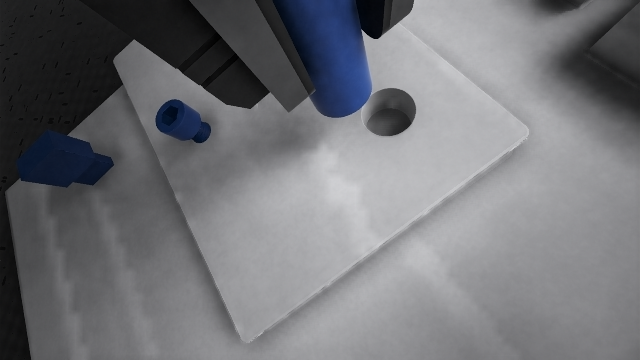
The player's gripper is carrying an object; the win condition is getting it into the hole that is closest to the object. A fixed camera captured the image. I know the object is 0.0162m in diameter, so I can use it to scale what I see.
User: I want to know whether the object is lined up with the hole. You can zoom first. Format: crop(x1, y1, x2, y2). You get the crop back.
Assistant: crop(210, 0, 470, 260)
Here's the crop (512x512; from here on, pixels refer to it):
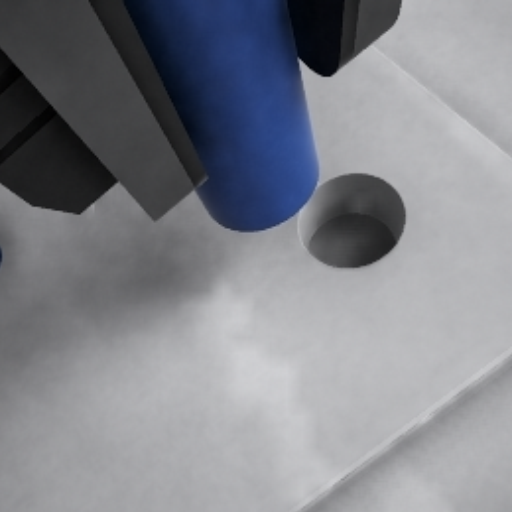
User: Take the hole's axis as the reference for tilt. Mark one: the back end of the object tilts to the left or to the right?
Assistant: left
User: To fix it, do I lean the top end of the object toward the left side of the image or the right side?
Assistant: Right side
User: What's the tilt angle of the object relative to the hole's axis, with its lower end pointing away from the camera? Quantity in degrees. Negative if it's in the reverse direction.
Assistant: -6
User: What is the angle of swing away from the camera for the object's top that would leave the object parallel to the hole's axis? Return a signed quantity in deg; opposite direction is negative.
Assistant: -6
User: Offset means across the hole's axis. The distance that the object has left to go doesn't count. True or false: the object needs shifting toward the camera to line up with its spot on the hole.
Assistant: False
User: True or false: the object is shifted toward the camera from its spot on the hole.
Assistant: True
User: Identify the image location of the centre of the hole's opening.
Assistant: [350, 219]
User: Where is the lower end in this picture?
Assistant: [259, 181]
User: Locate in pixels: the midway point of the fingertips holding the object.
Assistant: [194, 15]
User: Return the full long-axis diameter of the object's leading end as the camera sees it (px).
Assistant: 123 px
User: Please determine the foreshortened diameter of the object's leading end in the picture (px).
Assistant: 95 px
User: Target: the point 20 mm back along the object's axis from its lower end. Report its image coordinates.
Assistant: [208, 51]
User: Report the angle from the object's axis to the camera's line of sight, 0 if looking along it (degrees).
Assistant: 40°
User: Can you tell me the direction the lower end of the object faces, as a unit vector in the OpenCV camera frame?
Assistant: [0.33, 0.30, 0.90]
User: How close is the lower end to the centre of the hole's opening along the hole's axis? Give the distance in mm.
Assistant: 18.0 mm
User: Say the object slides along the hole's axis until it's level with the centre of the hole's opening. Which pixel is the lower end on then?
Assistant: [279, 239]
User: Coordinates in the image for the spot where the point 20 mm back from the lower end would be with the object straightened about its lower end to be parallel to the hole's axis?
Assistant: [220, 64]
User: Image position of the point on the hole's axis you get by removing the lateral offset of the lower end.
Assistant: [348, 152]
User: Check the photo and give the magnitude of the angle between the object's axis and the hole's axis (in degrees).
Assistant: 6°
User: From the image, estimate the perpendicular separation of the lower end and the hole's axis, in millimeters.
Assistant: 11.9 mm
